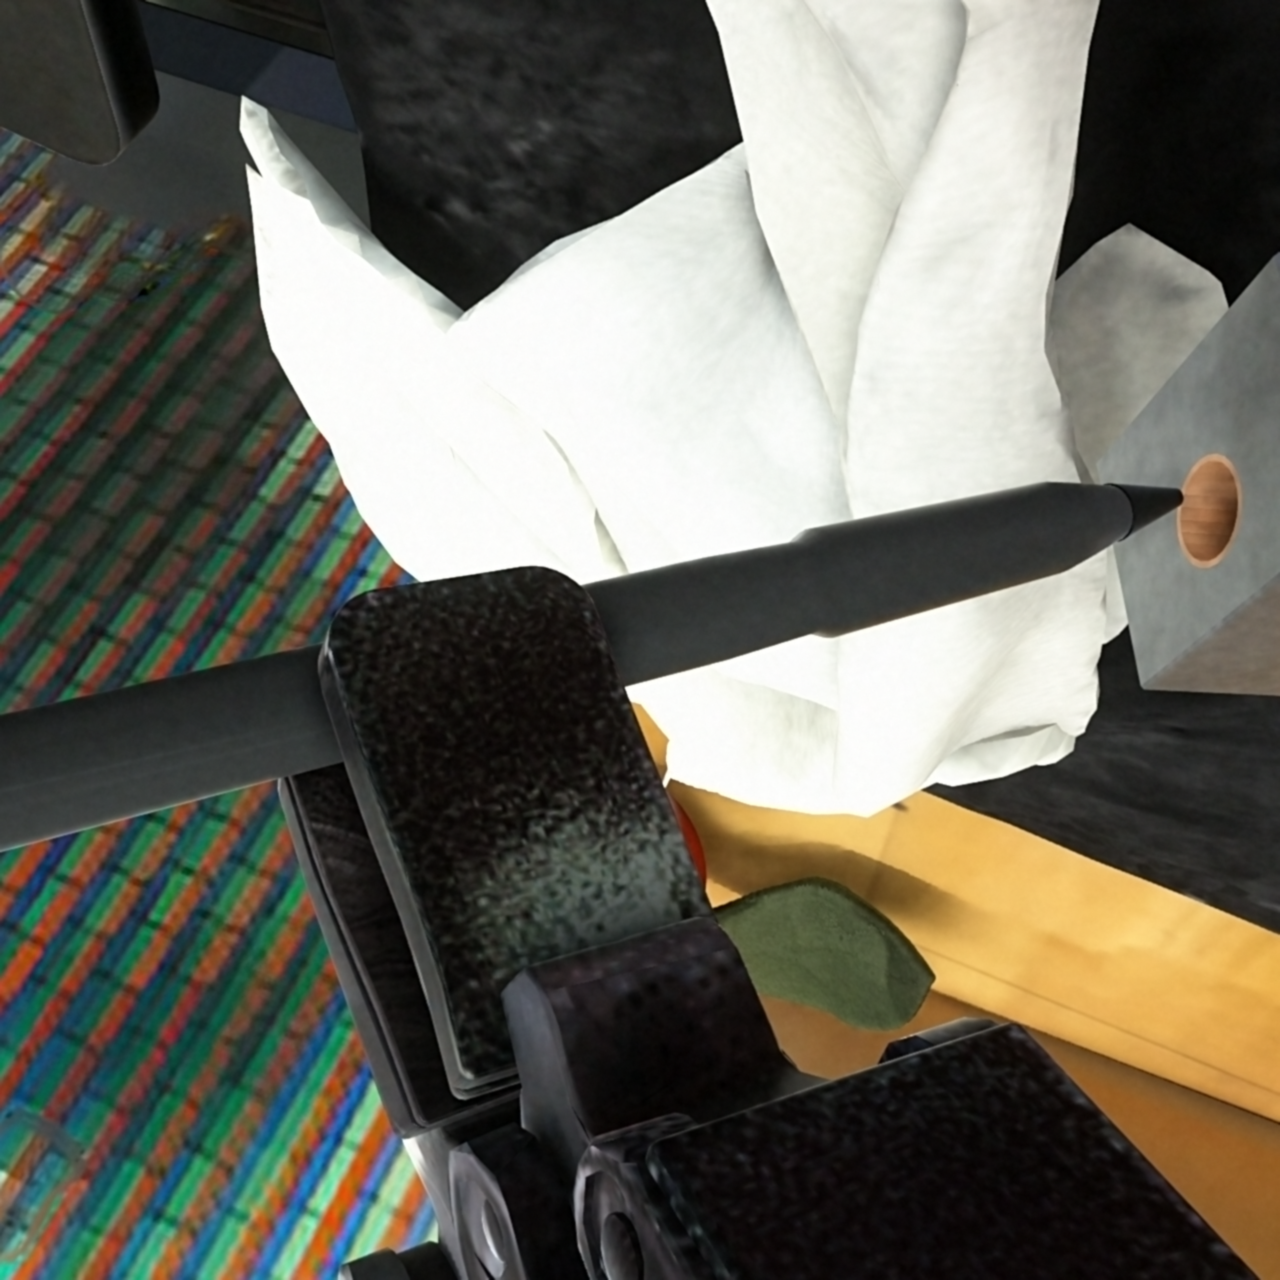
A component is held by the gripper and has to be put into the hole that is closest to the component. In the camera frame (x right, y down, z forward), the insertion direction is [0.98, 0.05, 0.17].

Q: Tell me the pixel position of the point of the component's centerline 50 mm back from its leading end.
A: (811, 585)
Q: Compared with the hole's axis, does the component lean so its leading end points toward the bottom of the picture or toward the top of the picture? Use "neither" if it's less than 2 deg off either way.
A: Up
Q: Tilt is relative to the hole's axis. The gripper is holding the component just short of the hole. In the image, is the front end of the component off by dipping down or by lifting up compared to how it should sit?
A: up
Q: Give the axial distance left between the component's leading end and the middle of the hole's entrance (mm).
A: 8.2 mm
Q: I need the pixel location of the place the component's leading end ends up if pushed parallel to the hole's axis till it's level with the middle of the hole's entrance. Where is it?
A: (1242, 502)
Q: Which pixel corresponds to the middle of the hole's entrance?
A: (1208, 511)
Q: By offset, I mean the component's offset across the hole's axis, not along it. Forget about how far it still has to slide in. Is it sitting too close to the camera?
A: Yes
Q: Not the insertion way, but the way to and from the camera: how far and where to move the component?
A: 6.7 mm farther from the camera
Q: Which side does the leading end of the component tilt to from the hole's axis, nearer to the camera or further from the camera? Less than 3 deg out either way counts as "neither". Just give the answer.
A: Further
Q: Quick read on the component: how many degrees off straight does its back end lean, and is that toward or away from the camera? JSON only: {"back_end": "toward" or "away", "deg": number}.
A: {"back_end": "toward", "deg": 18}
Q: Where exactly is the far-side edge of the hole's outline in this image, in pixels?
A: (1180, 508)
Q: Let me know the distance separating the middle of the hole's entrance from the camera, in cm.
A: 18.2 cm
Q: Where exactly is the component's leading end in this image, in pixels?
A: (1176, 497)
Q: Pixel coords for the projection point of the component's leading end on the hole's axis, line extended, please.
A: (1144, 506)
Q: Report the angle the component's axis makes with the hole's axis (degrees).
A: 22 deg
